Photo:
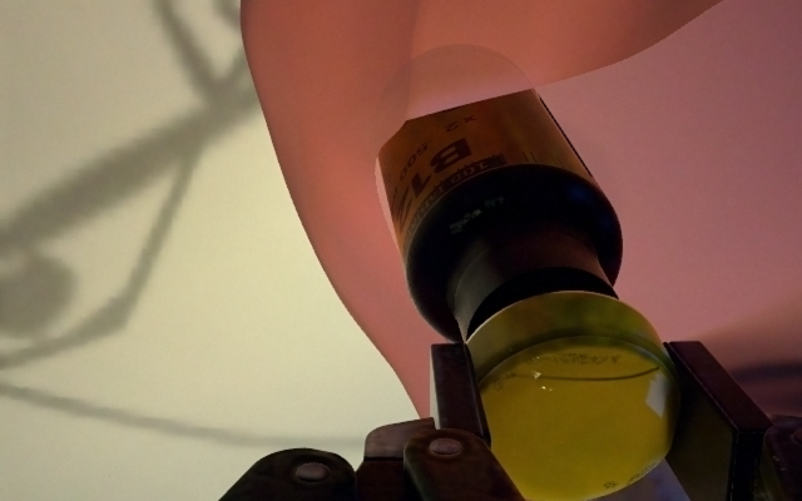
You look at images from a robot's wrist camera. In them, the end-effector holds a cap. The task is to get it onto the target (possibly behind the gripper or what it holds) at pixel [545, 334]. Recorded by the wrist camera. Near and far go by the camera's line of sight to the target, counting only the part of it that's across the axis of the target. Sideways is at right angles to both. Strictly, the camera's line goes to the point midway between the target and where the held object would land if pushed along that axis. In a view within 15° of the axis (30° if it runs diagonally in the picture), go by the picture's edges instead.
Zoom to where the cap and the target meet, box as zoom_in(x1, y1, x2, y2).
zoom_in(430, 210, 720, 500)
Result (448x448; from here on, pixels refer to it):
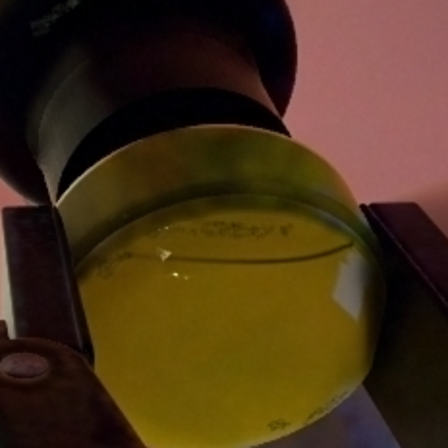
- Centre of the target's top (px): (177, 191)
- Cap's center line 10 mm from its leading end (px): (214, 313)
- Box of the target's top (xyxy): [56, 87, 298, 286]
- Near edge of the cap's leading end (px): (148, 136)
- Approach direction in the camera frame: [-0.12, -0.53, 0.84]
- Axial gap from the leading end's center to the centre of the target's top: 9.2 mm
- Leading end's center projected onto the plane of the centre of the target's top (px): (179, 209)

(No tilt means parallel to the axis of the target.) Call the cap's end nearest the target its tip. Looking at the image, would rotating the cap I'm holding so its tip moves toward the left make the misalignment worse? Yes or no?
No

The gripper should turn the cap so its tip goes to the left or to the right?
So the tip goes to the left.

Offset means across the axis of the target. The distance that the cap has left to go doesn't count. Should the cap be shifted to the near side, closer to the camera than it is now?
Yes

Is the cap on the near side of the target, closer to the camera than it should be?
No
